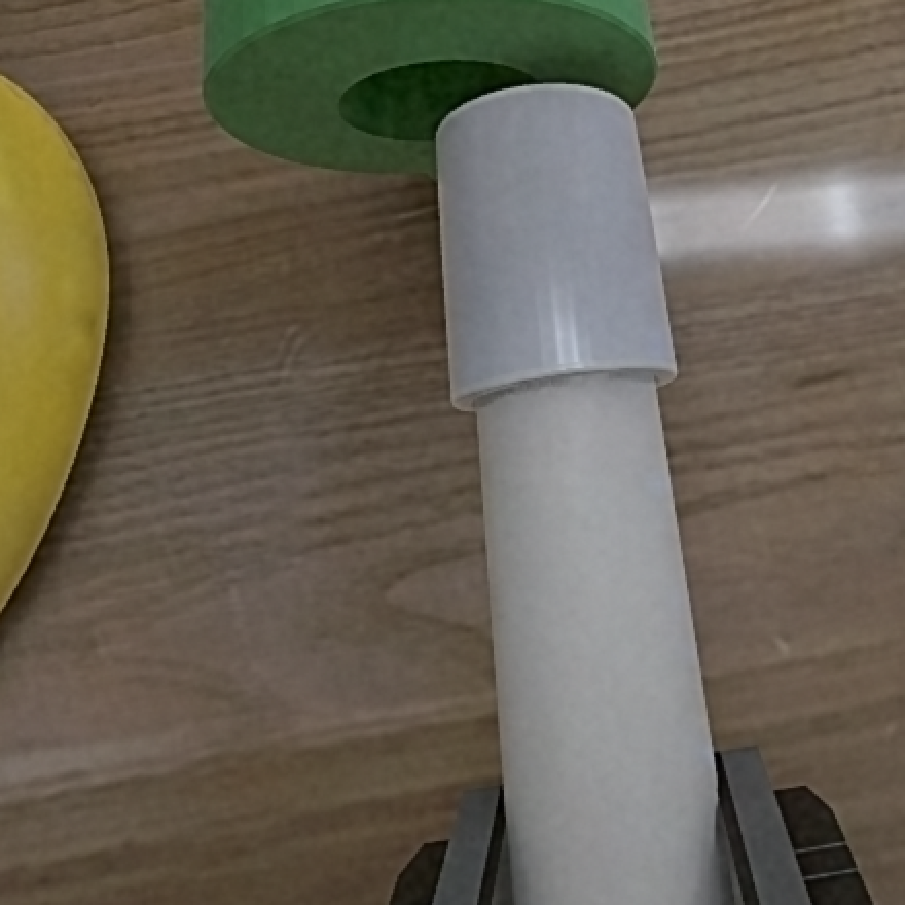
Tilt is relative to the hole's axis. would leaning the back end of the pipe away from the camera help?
yes
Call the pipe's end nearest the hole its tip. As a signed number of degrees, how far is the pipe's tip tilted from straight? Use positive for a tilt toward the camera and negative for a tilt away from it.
-5°
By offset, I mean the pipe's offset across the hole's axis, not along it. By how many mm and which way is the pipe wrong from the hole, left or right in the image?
15.2 mm right
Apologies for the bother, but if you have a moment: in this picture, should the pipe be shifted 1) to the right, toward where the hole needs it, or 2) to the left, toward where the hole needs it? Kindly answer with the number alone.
2
